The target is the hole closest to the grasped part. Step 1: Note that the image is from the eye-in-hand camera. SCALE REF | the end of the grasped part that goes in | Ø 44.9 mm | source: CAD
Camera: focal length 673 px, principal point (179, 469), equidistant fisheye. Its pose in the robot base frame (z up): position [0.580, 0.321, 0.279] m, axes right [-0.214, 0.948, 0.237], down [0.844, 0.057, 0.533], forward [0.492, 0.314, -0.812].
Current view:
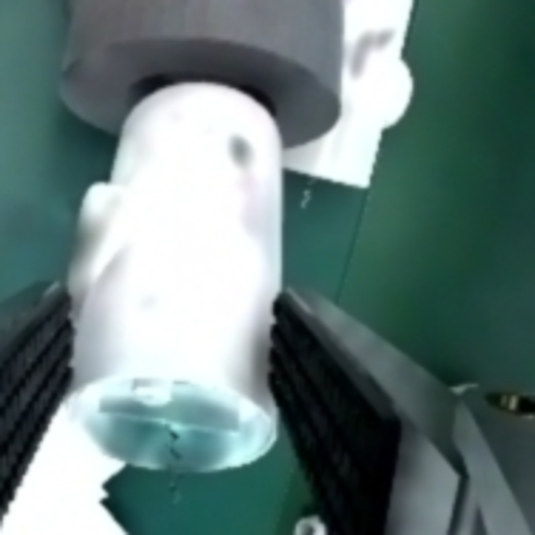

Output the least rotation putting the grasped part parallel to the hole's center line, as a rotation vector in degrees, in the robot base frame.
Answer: [-4, 27, 9]

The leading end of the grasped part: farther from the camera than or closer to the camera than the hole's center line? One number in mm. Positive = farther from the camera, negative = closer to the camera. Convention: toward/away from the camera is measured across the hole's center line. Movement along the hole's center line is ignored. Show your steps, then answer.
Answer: Leading end at (202, 140), hole at (199, 106)
Gap along the axis ≈ 14.5 mm
Pushed straight in, it lands at (206, 96)
Its miss has a component of 10.7 px closer to the camera
Scale that way ≈ 1.37 px/mm
Offset = 10.7 / 1.37 = 7.8 mm
Final answer: -7.8

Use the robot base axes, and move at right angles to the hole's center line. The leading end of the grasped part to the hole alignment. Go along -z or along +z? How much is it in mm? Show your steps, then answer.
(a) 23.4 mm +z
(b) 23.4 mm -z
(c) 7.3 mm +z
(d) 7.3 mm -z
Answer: Move right ≈ -1.9 mm, along [-0.12, 0.95, 0.27]
Move farther from the camera ≈ 7.8 mm, along [0.39, 0.30, -0.87]
z: -1.9 × 0.27 + 7.8 × -0.87 = -7.3 mm
Final answer: d

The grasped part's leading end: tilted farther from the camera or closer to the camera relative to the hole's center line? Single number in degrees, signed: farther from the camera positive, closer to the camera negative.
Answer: +29

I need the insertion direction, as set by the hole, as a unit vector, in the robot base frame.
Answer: [-0.91, 0.00, -0.41]

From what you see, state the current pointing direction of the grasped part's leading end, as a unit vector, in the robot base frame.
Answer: [-0.61, 0.16, -0.78]

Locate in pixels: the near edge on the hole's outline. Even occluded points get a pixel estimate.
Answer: (202, 72)

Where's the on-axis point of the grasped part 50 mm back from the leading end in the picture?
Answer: (186, 273)

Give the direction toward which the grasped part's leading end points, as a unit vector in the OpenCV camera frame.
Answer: [0.10, -0.92, 0.38]

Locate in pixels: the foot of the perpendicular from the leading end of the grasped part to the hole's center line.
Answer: (194, 149)
